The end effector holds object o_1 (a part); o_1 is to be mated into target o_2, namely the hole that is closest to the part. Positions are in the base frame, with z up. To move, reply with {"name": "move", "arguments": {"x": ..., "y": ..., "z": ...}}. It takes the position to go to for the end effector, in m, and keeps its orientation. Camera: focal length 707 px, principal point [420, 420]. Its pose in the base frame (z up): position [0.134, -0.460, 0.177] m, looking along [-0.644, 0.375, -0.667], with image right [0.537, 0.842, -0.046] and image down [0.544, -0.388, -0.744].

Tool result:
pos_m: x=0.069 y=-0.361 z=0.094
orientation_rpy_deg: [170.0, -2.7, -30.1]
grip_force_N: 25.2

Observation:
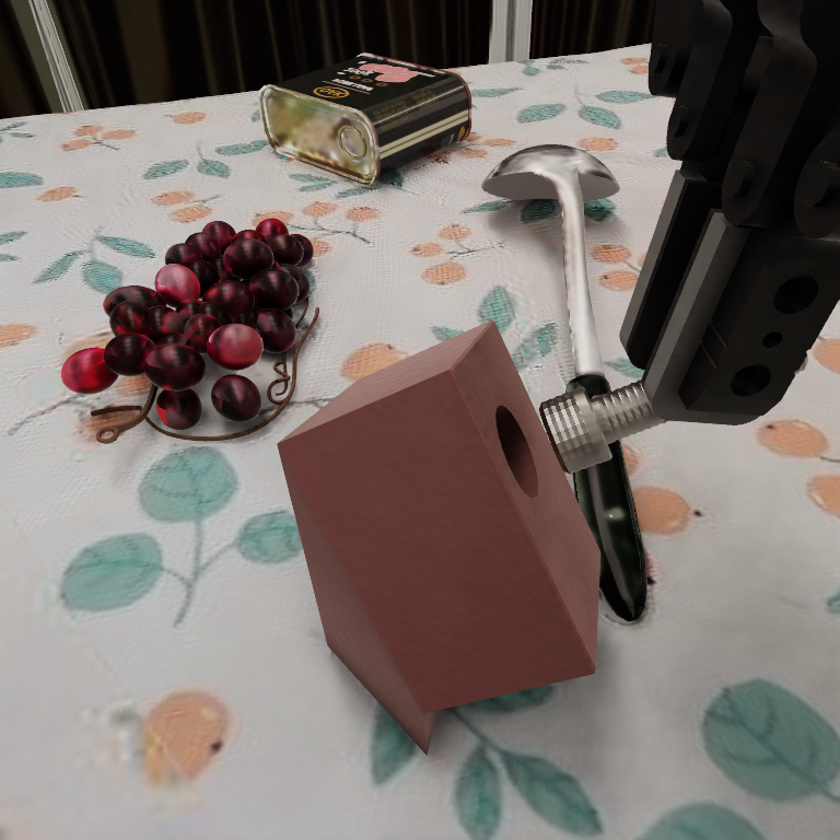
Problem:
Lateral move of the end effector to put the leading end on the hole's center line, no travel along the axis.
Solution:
{"name": "move", "arguments": {"x": 0.069, "y": -0.361, "z": 0.094}}
